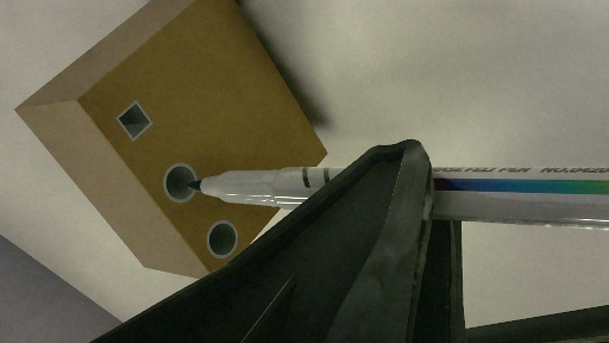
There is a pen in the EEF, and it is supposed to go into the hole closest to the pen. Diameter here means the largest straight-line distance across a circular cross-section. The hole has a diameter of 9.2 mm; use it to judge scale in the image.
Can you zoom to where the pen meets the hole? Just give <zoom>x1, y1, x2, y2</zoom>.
<zoom>140, 120, 260, 240</zoom>
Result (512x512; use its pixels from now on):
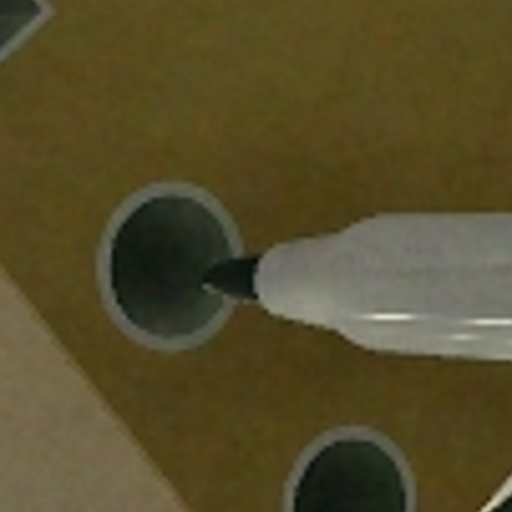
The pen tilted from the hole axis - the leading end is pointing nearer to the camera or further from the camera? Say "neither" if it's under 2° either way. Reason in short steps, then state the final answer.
If it were straight, the pen would be seen about 33° from end-on
It's seen about 39° from end-on
Its tail end leans 39 - 33 = 6° further from the camera, so its leading end points nearer to the camera
So: Nearer
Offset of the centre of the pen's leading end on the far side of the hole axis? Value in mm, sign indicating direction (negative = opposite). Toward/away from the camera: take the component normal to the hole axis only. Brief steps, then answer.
Leading end at (210, 277), hole at (171, 266)
Gap along the axis ≈ 4.2 mm
Pushed straight in, it lands at (174, 275)
Its miss has a component of 3.1 px further from the camera
Scale that way ≈ 13.3 px/mm
Offset = 3.1 / 13.3 = 0.2 mm
So: 0.2
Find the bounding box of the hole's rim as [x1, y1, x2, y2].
[109, 195, 232, 337]
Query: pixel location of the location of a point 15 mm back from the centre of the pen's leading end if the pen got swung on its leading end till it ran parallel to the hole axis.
(347, 283)
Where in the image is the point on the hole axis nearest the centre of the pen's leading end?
(207, 267)
